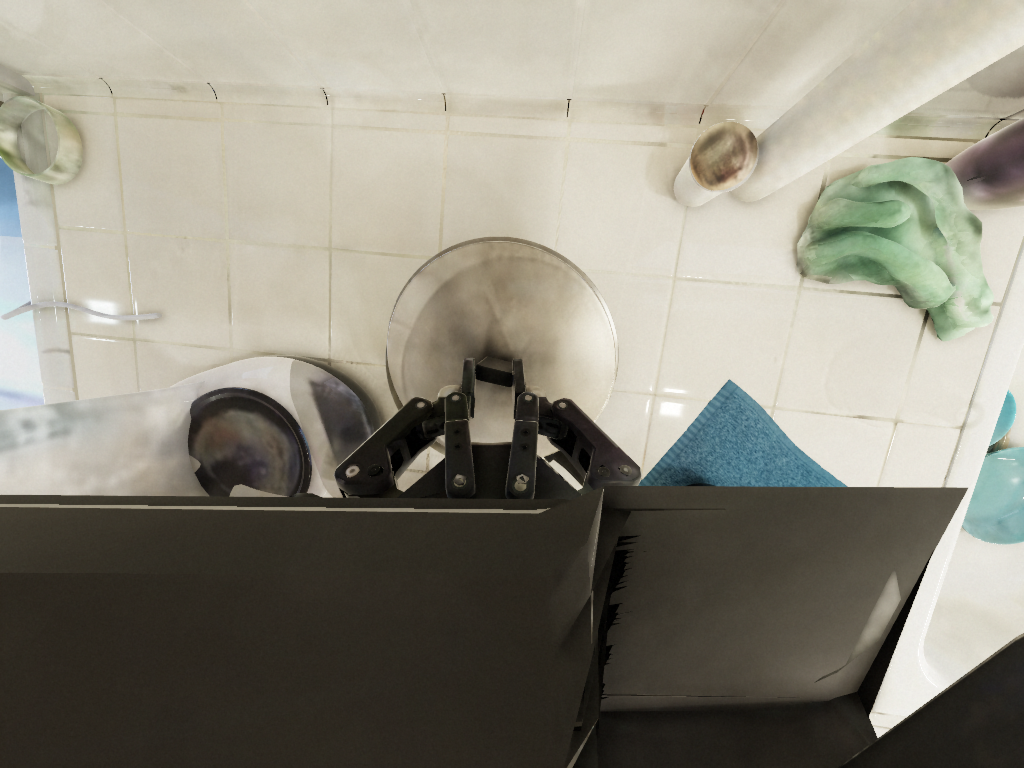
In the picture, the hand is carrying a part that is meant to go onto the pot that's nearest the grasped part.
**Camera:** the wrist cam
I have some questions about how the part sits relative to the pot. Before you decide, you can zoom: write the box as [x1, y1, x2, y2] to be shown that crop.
[290, 130, 730, 570]
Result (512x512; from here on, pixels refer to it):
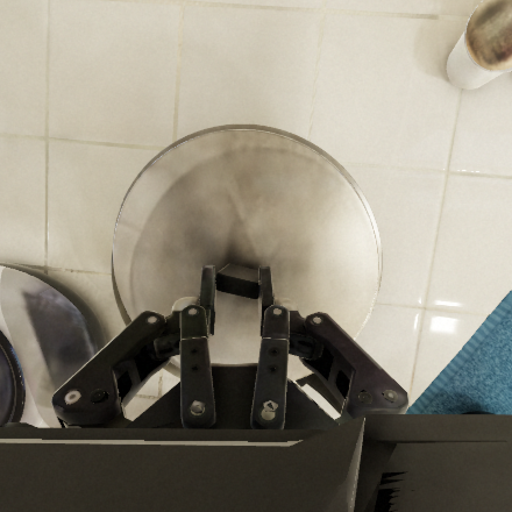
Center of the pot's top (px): (228, 275)
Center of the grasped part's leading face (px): (244, 270)
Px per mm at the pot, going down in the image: 1.4
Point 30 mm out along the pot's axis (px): (220, 279)
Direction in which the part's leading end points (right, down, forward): [0.07, -0.32, 0.95]

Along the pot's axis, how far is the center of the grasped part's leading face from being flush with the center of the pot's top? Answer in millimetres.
Unclear when looking along the axis: roughly 2 to 29 mm. A side view would help.
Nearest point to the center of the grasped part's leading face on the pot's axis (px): (223, 277)
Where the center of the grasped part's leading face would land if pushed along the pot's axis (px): (247, 267)

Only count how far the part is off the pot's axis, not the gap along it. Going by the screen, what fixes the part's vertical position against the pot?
Bring it lower

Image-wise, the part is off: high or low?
High

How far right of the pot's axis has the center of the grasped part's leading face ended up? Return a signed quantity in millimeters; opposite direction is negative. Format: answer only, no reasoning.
+14.1

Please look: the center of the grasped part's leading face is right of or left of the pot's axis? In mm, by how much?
Right, 14.1 mm

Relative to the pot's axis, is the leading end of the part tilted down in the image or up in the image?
Up

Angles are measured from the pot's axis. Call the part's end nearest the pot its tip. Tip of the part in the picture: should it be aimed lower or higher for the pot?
lower
